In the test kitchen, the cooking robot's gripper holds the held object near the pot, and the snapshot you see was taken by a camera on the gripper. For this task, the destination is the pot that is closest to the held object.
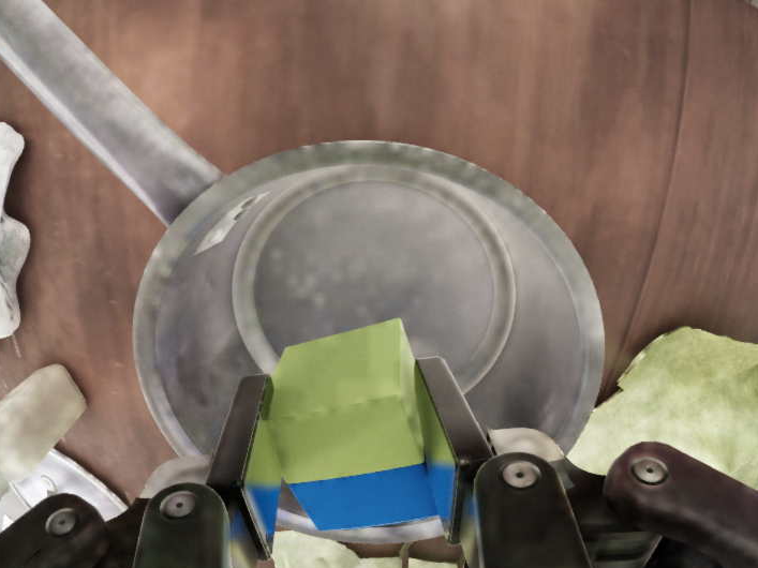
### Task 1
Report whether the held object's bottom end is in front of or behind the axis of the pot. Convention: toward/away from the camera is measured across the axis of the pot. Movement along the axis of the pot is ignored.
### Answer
in front

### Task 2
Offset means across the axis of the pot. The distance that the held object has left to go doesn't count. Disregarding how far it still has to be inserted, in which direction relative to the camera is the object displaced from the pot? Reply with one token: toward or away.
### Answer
toward

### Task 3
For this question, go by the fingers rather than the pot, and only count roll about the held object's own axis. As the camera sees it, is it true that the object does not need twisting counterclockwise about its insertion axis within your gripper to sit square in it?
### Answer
Yes

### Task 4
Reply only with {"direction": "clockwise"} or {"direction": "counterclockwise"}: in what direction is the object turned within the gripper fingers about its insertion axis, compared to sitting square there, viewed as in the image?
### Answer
{"direction": "counterclockwise"}

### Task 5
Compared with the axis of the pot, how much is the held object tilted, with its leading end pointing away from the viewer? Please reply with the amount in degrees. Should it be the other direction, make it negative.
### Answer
0

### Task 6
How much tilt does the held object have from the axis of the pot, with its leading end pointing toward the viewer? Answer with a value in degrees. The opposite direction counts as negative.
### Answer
0

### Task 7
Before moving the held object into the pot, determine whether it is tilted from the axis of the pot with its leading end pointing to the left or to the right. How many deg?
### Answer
1° right

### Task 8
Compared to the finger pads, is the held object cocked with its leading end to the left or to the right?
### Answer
right
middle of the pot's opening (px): (360, 406)
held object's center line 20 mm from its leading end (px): (358, 442)
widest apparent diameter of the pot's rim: 452 px
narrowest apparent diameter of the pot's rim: 379 px
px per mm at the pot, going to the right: 3.3
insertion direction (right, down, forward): [0.10, -0.35, 0.93]
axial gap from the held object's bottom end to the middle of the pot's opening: 7.2 mm
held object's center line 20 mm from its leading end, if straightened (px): (360, 442)
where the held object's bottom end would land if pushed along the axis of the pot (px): (367, 379)
